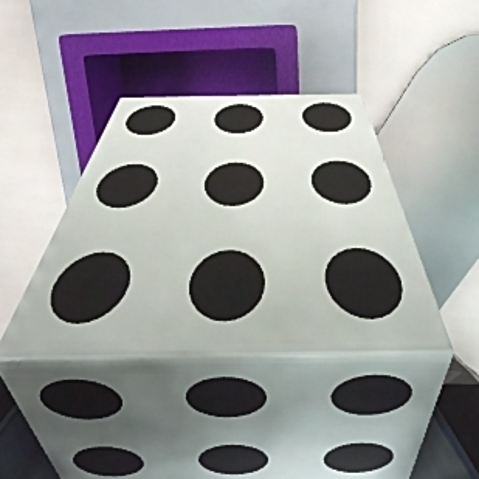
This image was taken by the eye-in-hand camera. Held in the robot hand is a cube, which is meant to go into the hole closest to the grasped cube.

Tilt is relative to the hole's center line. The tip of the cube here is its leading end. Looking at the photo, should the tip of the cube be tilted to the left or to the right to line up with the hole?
To the right.

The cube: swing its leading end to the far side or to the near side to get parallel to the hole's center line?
Far side

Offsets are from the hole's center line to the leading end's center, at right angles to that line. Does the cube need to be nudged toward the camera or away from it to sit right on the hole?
Away from it

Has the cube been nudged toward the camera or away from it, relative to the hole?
Toward it

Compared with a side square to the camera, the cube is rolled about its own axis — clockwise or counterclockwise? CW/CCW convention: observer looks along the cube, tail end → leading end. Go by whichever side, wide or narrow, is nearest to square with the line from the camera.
Counterclockwise

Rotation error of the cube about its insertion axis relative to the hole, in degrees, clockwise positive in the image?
+2

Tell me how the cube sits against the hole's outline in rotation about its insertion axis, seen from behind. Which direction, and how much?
Clockwise, 2 degrees

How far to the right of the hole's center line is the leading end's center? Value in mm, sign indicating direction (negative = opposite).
19.6

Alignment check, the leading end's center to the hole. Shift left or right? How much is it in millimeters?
19.6 mm left

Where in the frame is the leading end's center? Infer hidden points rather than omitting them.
[244, 182]

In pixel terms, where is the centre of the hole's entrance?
[187, 140]

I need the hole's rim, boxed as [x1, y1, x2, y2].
[82, 46, 282, 223]

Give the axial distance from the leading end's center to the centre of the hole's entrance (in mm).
28.3

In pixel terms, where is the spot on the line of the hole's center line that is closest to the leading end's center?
[167, 186]

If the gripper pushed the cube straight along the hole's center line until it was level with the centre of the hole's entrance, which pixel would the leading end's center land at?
[250, 137]
